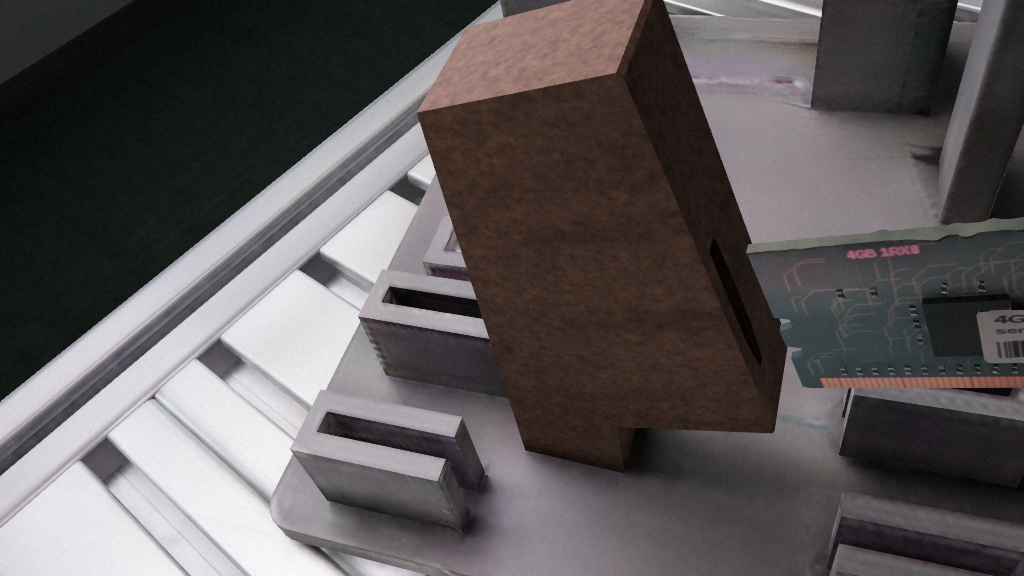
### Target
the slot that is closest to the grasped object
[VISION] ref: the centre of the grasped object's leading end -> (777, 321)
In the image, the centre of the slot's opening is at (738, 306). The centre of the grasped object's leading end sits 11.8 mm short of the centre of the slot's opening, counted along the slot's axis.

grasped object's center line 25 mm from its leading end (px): (980, 312)
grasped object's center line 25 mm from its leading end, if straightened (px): (980, 316)
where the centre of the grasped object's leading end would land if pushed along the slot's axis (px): (696, 324)
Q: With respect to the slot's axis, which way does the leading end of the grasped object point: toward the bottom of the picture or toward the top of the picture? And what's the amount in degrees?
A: down, 1 degree
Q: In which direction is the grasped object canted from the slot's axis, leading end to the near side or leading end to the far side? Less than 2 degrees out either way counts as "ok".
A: ok
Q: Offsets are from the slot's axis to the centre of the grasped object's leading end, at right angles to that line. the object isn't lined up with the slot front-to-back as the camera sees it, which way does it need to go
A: back, away from the camera
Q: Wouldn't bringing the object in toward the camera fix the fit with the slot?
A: No
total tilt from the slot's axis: 2 degrees
